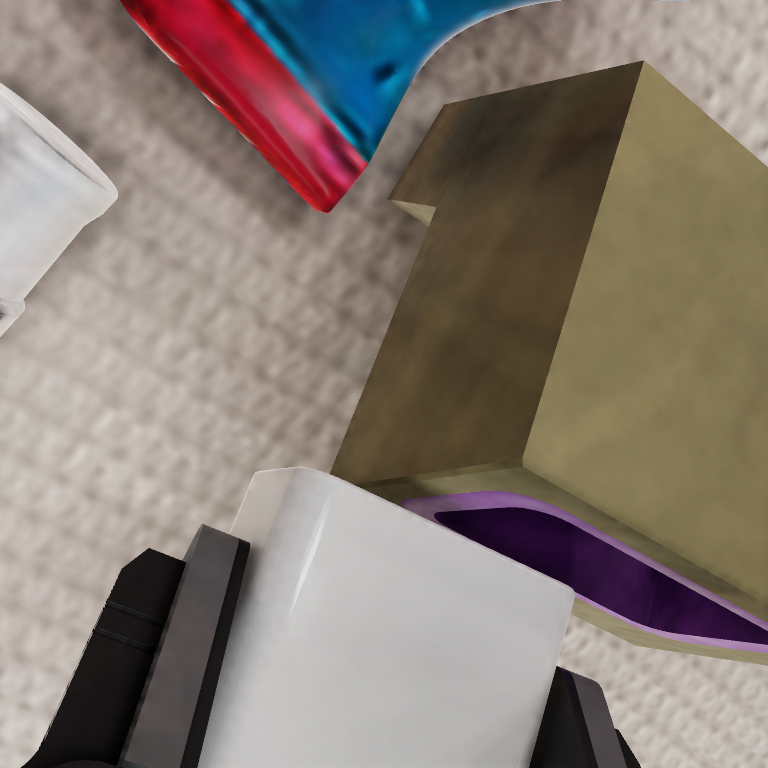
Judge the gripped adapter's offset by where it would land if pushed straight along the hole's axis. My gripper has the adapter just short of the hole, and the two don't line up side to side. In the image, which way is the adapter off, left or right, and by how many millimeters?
Left, 28.5 mm

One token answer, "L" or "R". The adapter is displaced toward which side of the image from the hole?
L

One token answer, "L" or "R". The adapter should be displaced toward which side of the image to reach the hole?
R

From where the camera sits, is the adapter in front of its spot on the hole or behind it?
in front

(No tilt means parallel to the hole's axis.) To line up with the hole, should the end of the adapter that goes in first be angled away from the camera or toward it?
away
